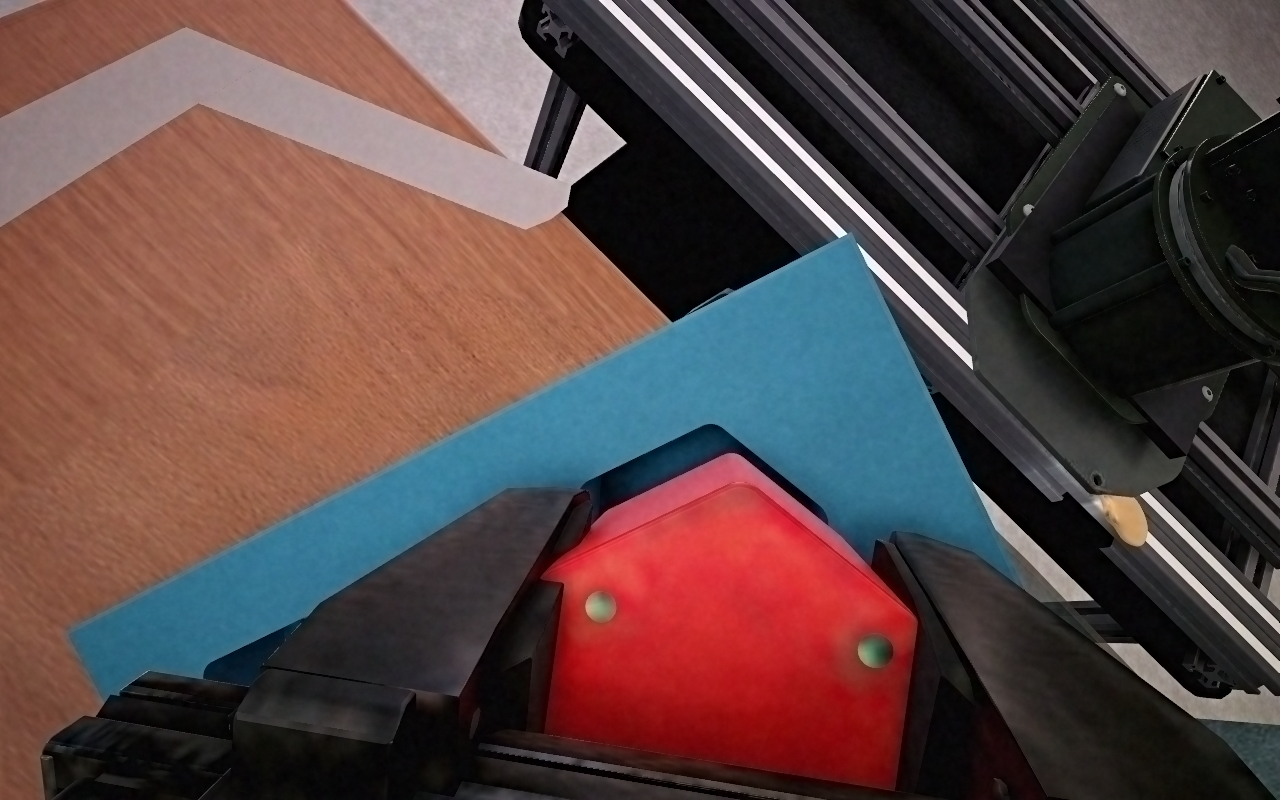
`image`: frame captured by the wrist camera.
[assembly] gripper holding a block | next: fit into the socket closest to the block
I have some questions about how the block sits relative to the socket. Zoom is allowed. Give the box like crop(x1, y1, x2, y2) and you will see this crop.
crop(460, 280, 980, 800)
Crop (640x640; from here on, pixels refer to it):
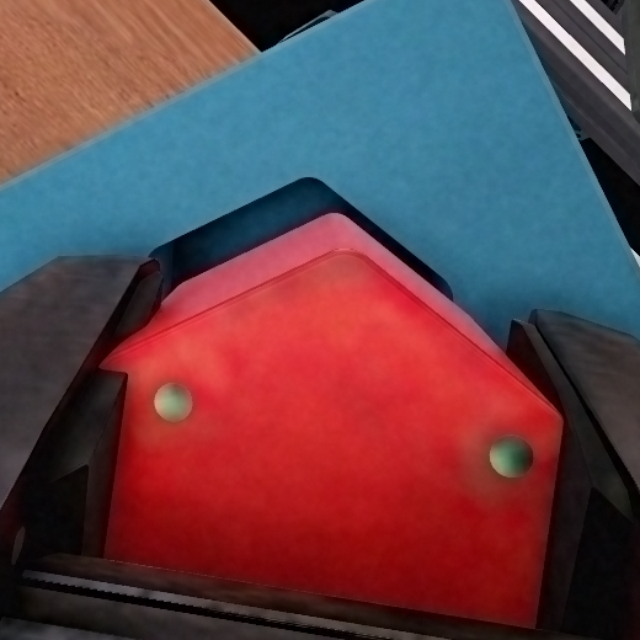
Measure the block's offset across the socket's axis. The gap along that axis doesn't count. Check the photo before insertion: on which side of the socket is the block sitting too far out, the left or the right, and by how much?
The right, 3 mm
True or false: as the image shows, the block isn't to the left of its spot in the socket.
True
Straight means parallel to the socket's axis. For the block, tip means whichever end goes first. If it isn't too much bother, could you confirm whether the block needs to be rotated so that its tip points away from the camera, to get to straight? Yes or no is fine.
No
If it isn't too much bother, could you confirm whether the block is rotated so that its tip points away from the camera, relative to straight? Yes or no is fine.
Yes
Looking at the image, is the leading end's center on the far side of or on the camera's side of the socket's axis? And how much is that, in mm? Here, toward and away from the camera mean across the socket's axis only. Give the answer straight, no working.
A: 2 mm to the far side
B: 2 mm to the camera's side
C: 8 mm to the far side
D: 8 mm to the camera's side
A
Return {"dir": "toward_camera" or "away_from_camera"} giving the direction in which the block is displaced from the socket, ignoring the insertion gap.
{"dir": "away_from_camera"}
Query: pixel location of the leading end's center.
(318, 389)
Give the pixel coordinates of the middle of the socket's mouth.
(293, 354)
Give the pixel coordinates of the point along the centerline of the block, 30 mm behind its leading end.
(319, 482)
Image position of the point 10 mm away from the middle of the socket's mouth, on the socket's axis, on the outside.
(291, 381)
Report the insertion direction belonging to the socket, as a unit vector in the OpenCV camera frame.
[0.11, -0.09, 0.99]
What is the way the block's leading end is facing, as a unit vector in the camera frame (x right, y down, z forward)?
[0.11, 0.00, 0.99]
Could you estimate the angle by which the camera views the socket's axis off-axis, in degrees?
19.1°
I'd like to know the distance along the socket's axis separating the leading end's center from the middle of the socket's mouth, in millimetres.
6 mm
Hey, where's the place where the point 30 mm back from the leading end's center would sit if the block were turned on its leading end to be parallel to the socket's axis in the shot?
(318, 514)
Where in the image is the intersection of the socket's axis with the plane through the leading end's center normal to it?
(292, 370)
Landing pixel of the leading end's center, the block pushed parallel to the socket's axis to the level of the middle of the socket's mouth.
(318, 372)
